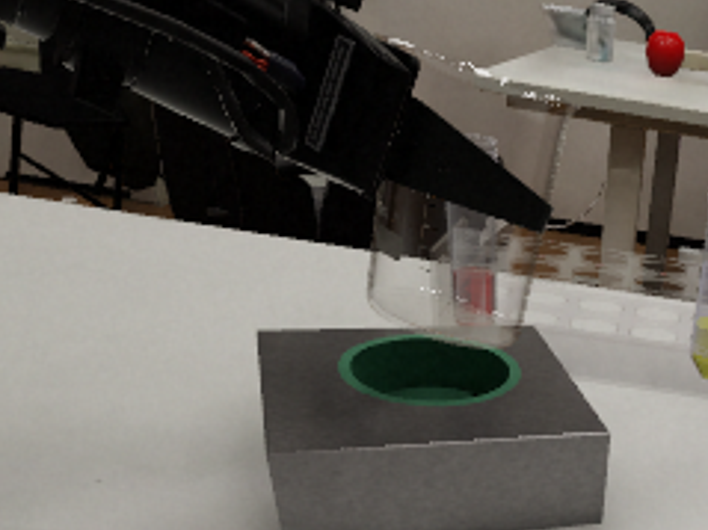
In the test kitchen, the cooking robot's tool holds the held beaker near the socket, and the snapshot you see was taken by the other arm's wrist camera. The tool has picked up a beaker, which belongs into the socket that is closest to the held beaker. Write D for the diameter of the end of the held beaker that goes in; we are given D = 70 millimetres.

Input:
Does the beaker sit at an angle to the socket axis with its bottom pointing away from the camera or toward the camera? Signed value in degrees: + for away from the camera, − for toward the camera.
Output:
-4.0
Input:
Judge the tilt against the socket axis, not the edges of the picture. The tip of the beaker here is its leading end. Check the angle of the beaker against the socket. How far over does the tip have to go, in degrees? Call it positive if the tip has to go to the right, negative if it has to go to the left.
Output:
+11.9°
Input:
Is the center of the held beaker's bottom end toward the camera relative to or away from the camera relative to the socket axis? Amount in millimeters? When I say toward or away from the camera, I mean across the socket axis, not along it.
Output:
Unclear from this view: probably between 3 mm toward and 11 mm away. I'd look again from closer, or from another side.
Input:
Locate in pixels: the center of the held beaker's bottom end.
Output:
x=444, y=321
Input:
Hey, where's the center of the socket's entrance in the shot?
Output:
x=431, y=367
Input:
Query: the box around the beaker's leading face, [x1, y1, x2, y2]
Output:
[368, 294, 515, 350]
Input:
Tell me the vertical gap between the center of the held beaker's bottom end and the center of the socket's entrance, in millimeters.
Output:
21 mm
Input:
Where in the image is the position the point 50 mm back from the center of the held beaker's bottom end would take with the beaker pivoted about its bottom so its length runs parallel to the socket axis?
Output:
x=439, y=204
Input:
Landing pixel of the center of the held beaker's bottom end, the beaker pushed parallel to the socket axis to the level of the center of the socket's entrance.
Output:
x=445, y=364
